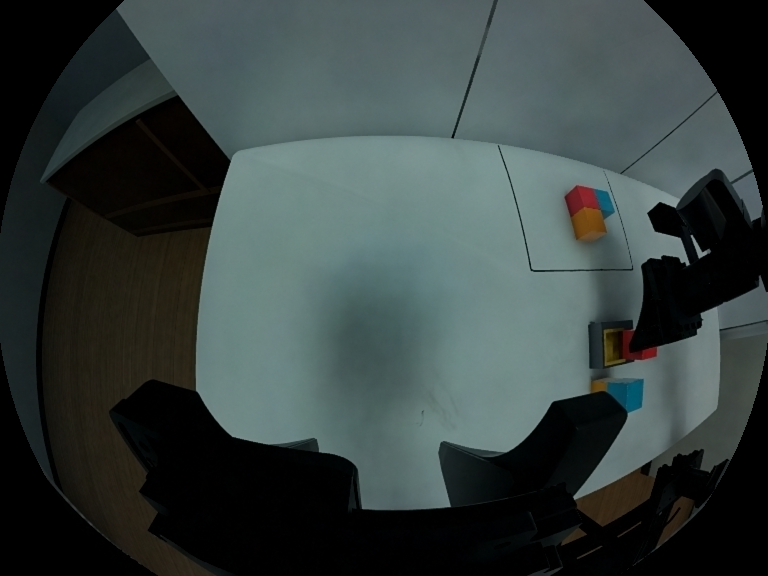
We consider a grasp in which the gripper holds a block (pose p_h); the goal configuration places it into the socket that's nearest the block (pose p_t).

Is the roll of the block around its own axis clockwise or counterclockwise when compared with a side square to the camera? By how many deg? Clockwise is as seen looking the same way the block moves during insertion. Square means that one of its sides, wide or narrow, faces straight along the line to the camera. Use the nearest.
5.6 deg counterclockwise
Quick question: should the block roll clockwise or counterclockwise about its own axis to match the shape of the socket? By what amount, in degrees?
0.0 deg
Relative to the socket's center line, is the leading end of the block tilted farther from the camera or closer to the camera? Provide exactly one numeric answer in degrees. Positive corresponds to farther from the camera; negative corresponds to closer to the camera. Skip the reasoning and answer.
0.7
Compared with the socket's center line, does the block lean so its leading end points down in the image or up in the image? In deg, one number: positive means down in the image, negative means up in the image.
-4.0
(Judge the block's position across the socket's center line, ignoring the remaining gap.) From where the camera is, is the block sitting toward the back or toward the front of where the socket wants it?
back
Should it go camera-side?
Yes.
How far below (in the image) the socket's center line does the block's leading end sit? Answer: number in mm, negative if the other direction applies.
-2.0
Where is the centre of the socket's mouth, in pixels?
(615, 346)
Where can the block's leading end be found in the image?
(630, 343)
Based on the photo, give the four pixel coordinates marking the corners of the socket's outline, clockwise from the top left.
(605, 332), (622, 330), (623, 358), (606, 362)
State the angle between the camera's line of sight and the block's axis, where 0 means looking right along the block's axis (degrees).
51.4
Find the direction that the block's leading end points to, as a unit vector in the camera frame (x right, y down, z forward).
[0.02, 0.15, 0.99]
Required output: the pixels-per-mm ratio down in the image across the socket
0.7
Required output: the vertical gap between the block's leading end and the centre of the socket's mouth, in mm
15.2
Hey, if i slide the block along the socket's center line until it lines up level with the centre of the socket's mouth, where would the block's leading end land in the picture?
(623, 344)
